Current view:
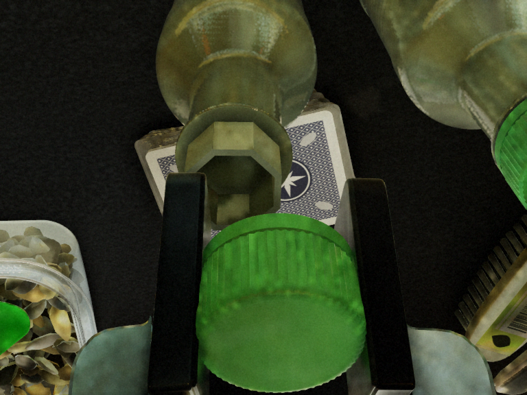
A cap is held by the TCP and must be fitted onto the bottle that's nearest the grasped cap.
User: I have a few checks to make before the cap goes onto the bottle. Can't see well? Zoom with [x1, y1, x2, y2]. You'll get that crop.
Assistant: [150, 50, 450, 350]
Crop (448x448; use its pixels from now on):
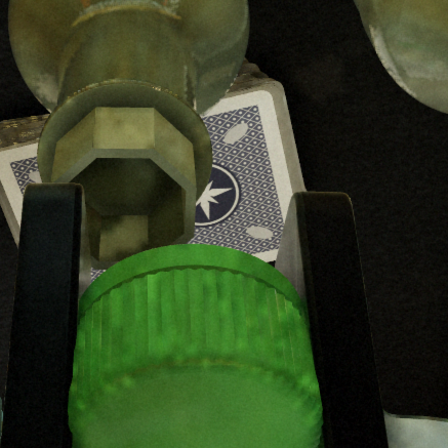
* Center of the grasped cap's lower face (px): [188, 329]
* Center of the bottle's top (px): [122, 211]
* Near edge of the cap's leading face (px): [190, 242]
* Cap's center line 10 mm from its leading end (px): [192, 399]
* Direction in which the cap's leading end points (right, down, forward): [-0.02, -0.64, 0.76]
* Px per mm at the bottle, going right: 7.3
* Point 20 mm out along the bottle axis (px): [119, 303]
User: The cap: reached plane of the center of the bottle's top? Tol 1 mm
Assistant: No
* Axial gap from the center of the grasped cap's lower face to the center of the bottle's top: 27 mm
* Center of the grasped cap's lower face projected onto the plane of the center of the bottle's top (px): [180, 200]
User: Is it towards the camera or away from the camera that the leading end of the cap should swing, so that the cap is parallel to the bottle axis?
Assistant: Away
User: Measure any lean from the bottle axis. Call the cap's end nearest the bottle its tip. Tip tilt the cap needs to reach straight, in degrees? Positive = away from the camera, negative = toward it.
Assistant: +7°
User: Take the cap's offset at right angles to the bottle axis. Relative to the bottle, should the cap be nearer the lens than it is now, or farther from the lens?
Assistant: Farther
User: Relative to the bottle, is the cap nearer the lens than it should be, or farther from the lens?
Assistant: Nearer
